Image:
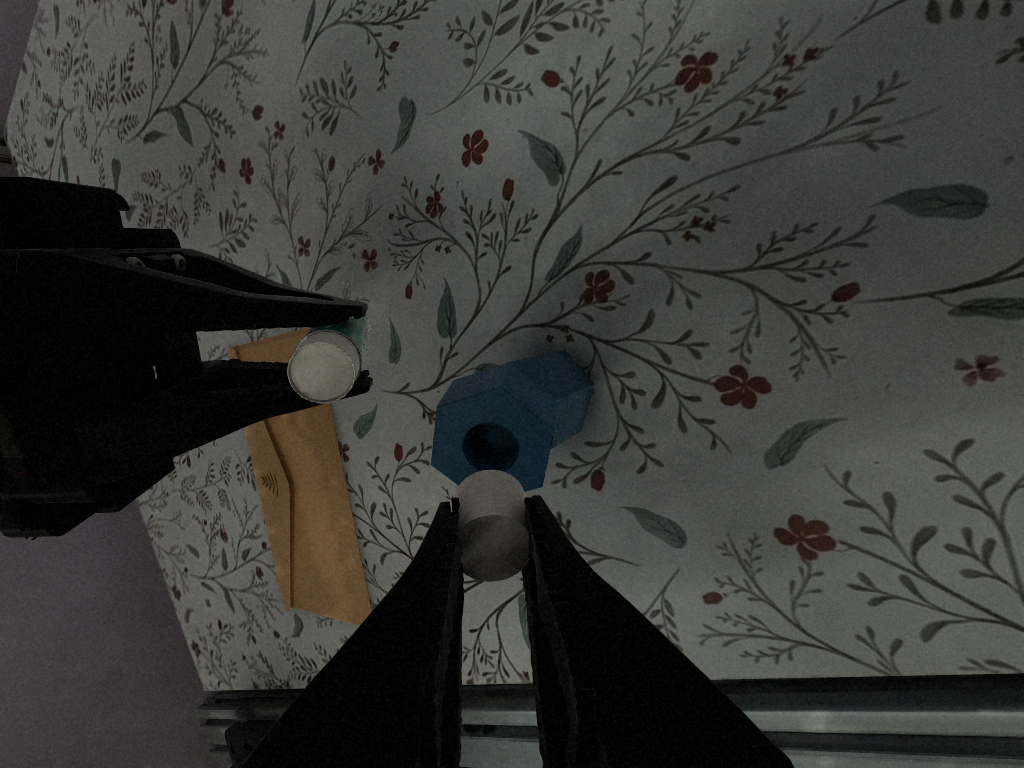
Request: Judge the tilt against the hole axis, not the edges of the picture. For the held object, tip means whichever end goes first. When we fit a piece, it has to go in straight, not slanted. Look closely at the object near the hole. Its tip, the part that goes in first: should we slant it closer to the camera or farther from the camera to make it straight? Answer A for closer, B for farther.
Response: A
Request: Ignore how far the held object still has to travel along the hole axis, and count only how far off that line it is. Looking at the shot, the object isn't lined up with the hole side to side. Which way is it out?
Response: Right
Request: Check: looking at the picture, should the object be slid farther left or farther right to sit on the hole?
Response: Farther left
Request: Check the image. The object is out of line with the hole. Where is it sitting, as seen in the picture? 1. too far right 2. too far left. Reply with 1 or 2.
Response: 1
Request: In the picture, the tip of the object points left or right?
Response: left
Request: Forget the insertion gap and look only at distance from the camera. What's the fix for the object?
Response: Move it away from the camera.
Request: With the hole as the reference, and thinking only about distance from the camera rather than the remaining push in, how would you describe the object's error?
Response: Closer to the camera than the target
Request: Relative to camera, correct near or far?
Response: Far
